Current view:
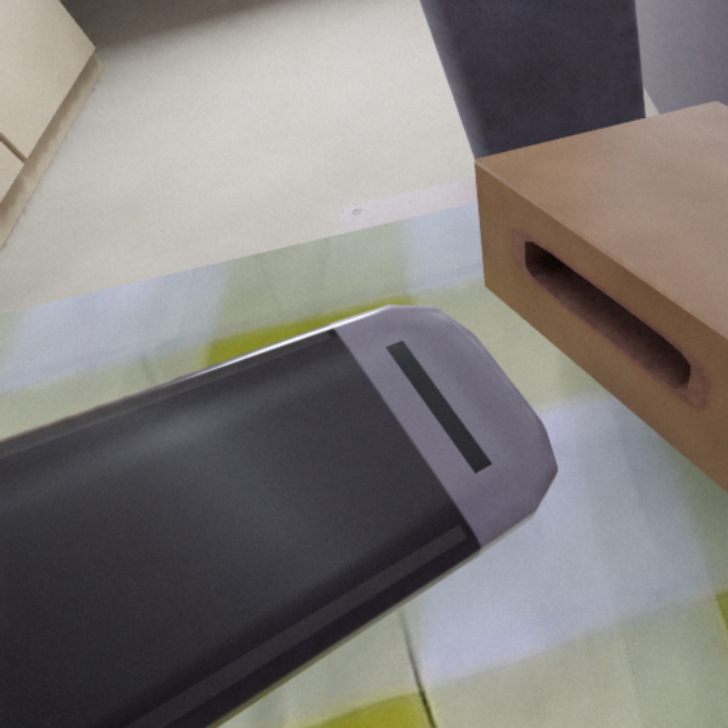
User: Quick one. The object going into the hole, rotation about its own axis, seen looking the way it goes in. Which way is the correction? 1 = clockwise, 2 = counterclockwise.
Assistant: 2
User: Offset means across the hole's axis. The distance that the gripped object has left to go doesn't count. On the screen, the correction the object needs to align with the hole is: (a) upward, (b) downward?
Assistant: (a) upward
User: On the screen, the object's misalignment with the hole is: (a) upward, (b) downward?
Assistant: (b) downward
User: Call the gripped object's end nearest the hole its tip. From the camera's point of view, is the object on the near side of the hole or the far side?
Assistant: The far side.
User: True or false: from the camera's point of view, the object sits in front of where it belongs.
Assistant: False
